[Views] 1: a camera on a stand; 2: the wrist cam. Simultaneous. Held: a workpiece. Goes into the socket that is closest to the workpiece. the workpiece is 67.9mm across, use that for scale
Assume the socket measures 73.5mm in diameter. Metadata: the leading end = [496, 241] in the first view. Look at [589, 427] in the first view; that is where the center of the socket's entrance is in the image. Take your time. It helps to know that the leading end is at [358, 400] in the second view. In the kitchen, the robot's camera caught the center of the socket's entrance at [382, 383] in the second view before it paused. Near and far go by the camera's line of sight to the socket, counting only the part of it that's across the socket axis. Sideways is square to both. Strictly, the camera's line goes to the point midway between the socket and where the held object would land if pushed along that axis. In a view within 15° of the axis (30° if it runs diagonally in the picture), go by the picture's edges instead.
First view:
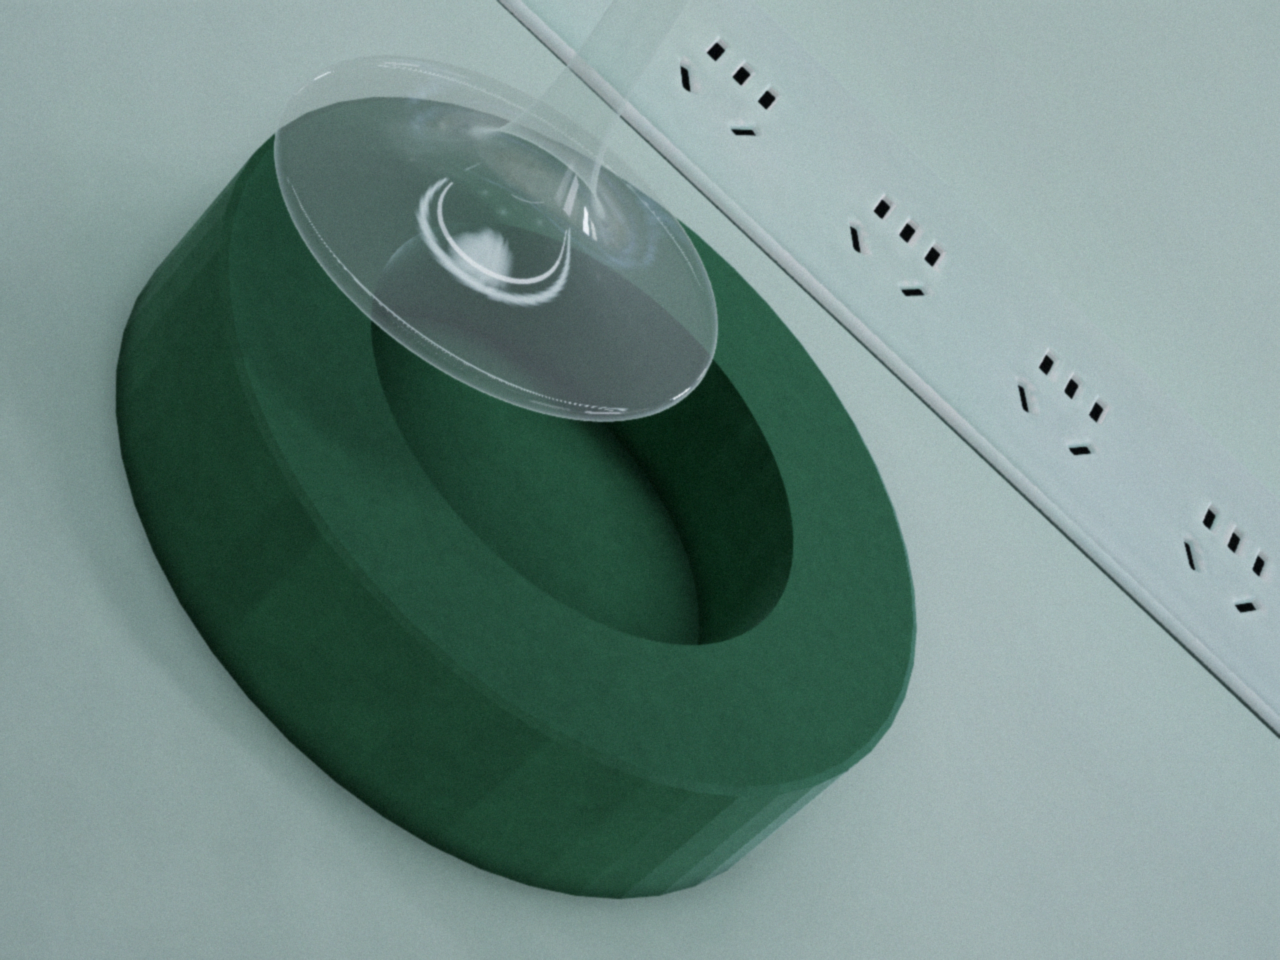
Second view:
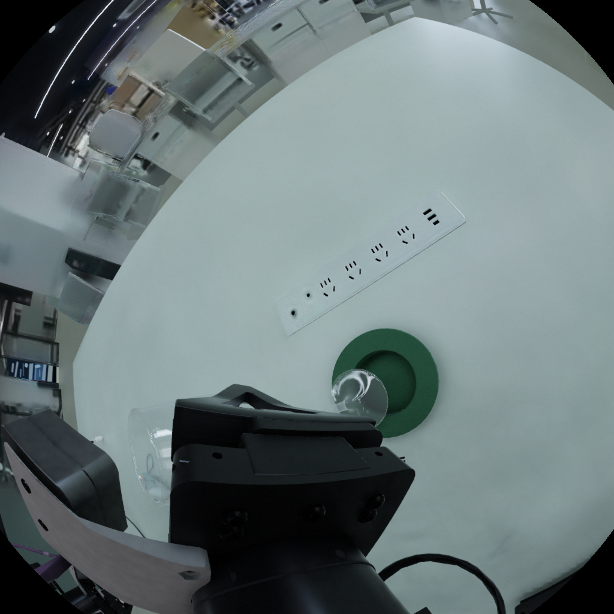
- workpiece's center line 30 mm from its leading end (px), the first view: [601, 81]
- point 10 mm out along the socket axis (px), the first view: [631, 385]
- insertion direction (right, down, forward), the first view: [-0.59, 0.57, 0.56]
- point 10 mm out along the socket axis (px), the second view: [380, 384]
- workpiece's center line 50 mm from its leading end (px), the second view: [333, 409]
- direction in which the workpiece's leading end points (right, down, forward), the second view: [0.61, 0.13, 0.78]
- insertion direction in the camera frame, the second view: [0.50, 0.20, 0.84]
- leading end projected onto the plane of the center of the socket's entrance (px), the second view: [362, 398]
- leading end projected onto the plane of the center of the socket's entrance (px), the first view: [432, 310]
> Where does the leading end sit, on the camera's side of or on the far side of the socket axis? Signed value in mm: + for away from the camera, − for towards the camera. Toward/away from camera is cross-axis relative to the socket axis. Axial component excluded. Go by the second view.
26.5
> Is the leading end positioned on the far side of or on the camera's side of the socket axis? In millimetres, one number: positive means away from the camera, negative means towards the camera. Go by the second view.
26.5
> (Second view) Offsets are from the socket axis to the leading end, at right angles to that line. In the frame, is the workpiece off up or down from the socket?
down
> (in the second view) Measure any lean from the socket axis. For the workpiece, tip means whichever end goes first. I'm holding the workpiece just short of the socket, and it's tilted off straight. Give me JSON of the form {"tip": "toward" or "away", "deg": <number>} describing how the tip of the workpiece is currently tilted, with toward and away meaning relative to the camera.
{"tip": "toward", "deg": 8}
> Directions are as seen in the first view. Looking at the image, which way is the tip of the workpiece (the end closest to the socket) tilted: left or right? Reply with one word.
right
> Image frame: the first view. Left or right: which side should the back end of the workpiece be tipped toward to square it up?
Right
